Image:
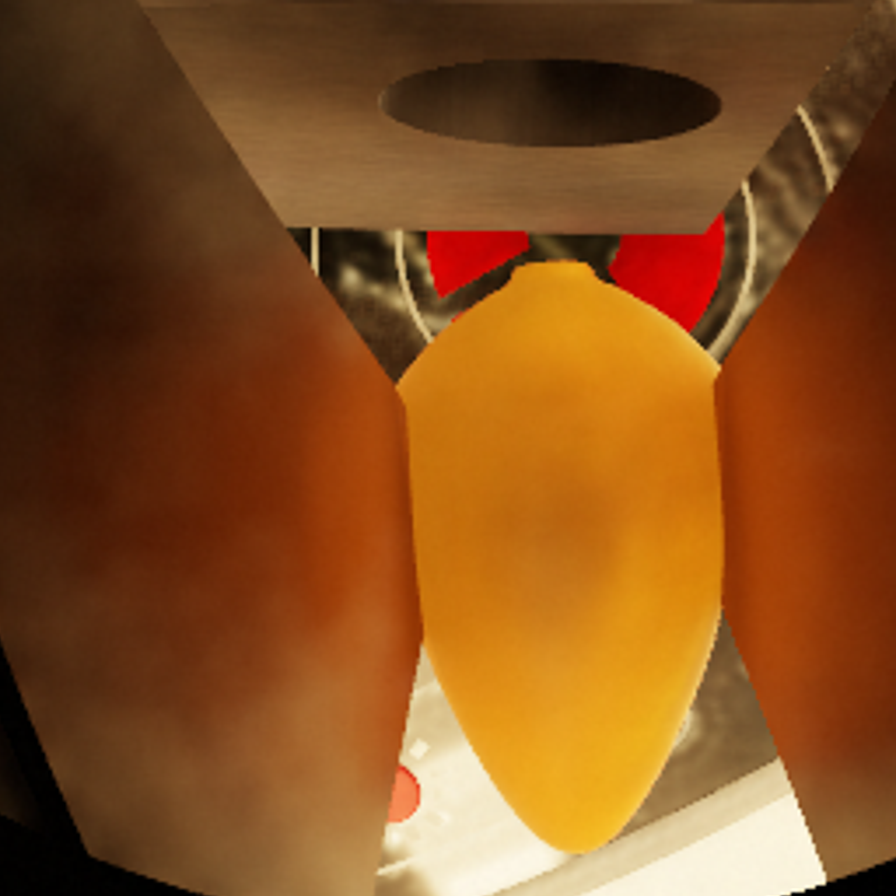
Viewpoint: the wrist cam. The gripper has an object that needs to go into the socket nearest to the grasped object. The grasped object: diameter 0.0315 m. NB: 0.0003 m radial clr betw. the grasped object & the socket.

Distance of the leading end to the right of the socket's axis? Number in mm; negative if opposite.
0
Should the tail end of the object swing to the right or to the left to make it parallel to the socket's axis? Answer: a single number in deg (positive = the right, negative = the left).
-5
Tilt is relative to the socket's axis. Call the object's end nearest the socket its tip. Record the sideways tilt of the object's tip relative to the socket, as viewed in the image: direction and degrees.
Left, 5°
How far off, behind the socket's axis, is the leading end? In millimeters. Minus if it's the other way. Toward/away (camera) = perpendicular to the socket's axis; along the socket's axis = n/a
2
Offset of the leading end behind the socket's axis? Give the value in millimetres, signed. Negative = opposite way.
2
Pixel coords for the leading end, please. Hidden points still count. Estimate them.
[550, 262]
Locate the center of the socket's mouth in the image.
[550, 109]
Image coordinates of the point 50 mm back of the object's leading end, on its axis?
[580, 785]
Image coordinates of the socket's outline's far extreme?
[549, 147]
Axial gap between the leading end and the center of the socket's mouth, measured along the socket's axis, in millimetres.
14 mm
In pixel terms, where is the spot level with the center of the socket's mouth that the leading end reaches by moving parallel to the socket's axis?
[553, 114]
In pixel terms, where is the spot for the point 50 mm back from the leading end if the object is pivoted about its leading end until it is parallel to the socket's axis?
[530, 785]
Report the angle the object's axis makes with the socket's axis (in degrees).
5 deg
